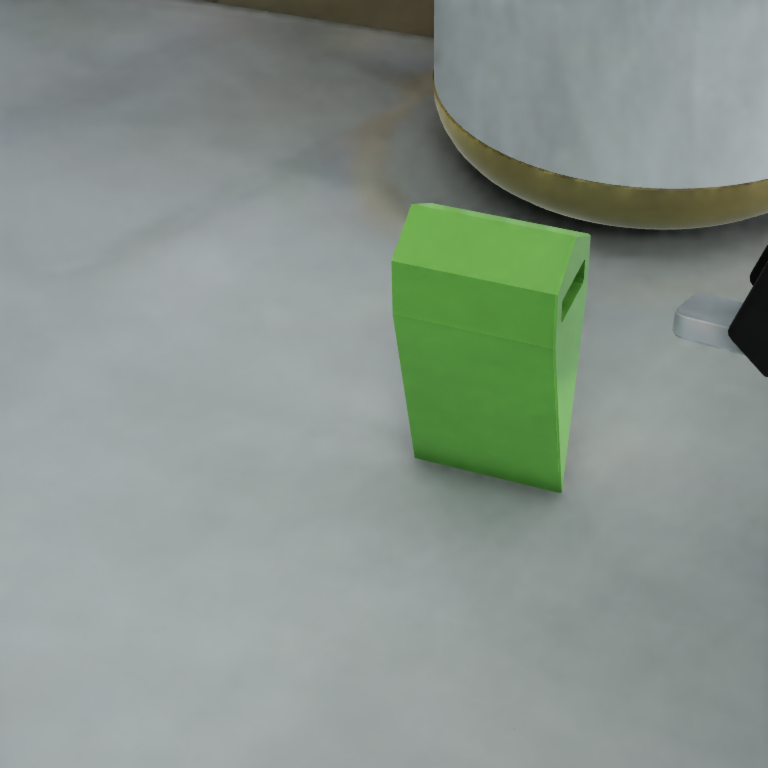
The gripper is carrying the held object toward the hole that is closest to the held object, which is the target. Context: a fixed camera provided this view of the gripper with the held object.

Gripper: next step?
Tilt the held object's rear end 2° toward the top of the picture and 8° to the far side, pivoting on its leading end. Turn it 16° counterclockwise, as seen from its rear end. Then guide it straight in.
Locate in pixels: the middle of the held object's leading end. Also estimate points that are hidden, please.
[682, 313]
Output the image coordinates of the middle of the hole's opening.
[573, 291]
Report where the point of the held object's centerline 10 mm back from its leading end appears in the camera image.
[723, 323]
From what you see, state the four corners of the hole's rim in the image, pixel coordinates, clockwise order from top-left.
[585, 258], [583, 281], [561, 324], [562, 300]
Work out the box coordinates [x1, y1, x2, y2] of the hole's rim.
[561, 258, 585, 324]
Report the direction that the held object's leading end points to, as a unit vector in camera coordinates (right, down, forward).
[-0.87, -0.25, 0.42]
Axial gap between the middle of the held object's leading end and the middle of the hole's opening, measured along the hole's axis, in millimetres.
25.9 mm
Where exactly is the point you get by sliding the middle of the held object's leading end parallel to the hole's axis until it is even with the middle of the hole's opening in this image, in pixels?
[573, 290]
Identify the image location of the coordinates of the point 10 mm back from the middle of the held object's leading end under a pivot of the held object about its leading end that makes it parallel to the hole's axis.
[725, 321]
